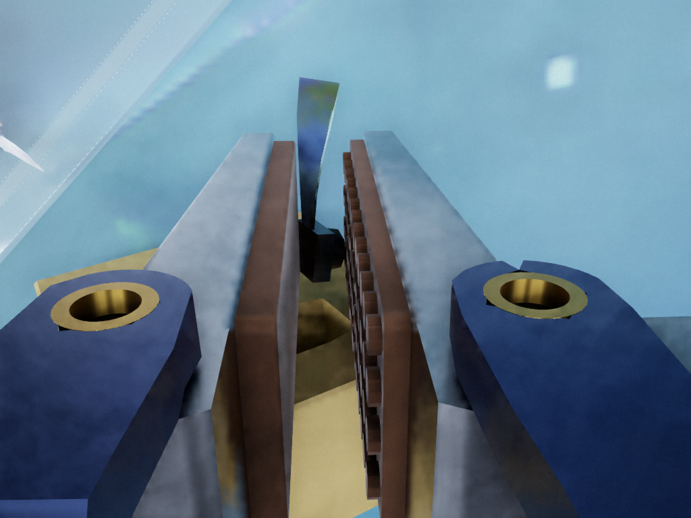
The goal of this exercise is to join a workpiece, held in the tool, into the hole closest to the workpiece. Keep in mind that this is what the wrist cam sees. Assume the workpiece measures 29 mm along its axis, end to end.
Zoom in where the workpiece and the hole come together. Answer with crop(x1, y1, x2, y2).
crop(80, 50, 490, 460)
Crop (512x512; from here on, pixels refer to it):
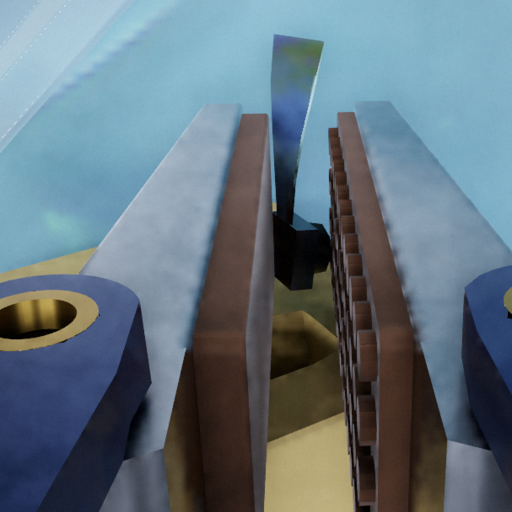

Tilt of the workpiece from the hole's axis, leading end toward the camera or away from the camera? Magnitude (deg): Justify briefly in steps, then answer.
If it were straight, the workpiece would be seen about 64° from end-on
It's seen about 68° from end-on
Its rear end leans 68 - 64 = 4° away from the camera, so its leading end points toward the camera
So: toward, 4°

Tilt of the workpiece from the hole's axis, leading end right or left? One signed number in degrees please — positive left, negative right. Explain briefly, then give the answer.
Leading end at (297, 278)
20 mm back along its center line: (310, 116)
If it were straight, that would be at (278, 119)
The difference has a component of 32.8 px right
At about 8.89 px/mm, that's 32.8 / 8.89 = 3.7 mm
Its rear end leans asin(3.7 / 20) = 11° that way, so its leading end points left
So: +11

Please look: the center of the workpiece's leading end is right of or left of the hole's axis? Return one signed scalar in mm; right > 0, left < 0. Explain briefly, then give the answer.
Leading end at (297, 278), hole at (280, 342)
Gap along the axis ≈ 4.5 mm
Pushed straight in, it lands at (301, 310)
Its miss has a component of 24.9 px right
Scale that way ≈ 8.34 px/mm
Offset = 24.9 / 8.34 = 3.0 mm
So: +3.0

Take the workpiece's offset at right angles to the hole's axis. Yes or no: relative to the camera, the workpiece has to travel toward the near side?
Yes

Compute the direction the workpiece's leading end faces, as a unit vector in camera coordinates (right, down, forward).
[-0.09, 0.93, 0.36]

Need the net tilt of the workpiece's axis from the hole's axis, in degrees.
11°
